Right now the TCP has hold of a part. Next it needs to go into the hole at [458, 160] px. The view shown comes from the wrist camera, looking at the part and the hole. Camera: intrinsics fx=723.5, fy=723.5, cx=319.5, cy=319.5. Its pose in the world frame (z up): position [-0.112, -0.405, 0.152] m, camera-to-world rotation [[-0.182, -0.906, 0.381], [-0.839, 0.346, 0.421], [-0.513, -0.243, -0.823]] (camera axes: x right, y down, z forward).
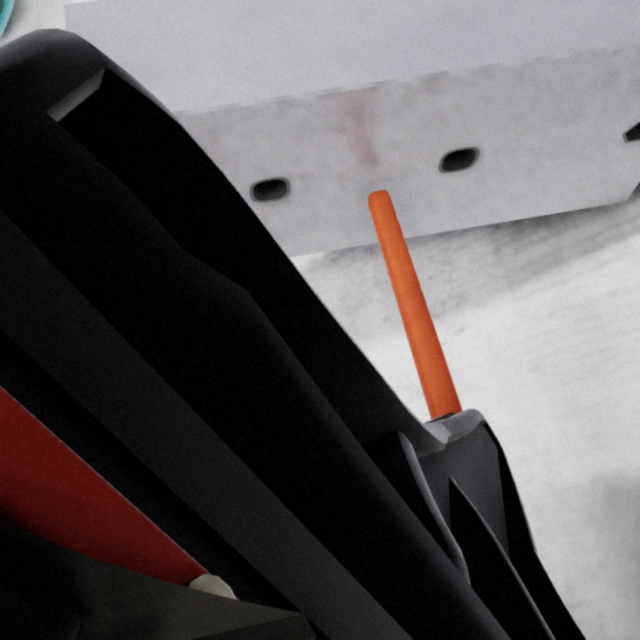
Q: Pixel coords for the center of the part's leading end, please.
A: [376, 194]

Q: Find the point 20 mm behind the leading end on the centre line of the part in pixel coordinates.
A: [403, 279]

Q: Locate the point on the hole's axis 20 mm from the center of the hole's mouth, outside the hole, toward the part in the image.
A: [483, 240]

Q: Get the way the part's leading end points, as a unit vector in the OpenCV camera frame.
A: [-0.25, -0.92, 0.29]

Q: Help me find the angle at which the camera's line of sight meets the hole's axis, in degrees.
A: 58 degrees

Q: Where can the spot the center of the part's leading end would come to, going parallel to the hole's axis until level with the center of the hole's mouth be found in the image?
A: [372, 176]

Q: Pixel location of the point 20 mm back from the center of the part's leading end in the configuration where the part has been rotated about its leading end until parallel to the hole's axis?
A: [397, 277]

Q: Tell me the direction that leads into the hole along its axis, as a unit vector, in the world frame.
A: [1.00, 0.00, 0.00]

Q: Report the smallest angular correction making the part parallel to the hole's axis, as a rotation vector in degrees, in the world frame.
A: [0, 7, -1]

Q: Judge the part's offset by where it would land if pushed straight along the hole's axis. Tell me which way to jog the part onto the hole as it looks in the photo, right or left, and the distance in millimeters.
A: Right, 19 millimeters

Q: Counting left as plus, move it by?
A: -19 mm

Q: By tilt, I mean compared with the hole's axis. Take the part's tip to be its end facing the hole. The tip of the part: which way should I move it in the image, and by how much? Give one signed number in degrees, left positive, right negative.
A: -3°

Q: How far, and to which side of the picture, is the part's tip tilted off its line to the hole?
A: 3° to the left

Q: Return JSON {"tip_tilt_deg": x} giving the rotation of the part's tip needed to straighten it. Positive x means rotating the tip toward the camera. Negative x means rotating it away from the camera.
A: {"tip_tilt_deg": -6}

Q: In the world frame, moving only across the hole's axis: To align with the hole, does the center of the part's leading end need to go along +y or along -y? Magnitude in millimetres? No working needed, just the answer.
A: -y, 17 mm
